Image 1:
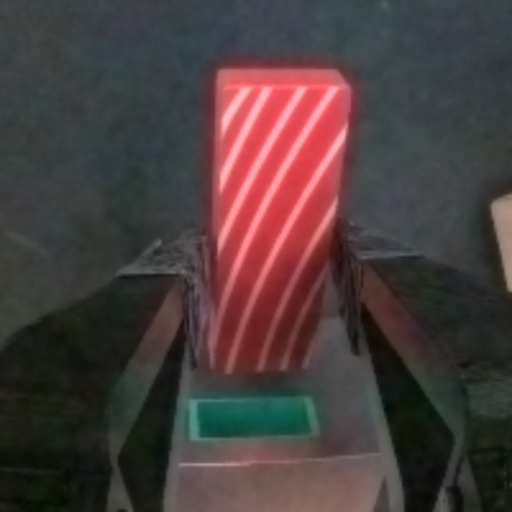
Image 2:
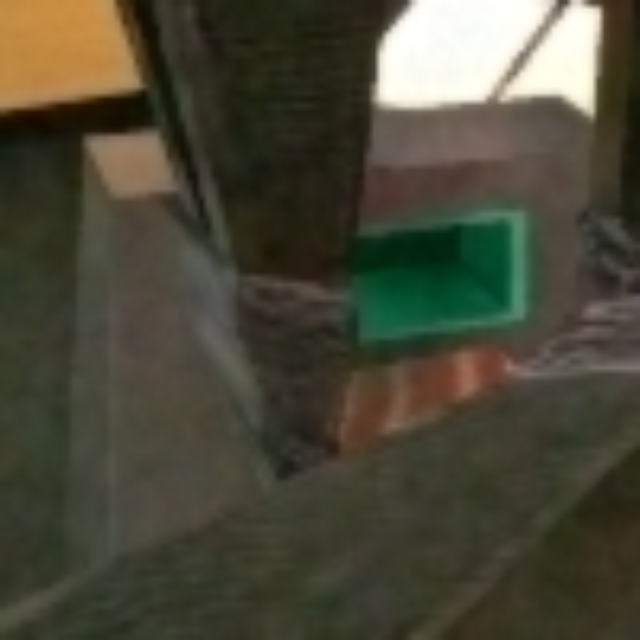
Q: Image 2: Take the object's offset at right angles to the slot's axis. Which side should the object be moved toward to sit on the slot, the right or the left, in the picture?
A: right

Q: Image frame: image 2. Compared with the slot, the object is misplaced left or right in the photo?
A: Left

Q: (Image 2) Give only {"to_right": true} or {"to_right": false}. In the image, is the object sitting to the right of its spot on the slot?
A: {"to_right": false}

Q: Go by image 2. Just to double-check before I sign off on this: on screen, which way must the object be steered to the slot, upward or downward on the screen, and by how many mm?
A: Upward, 12.8 mm
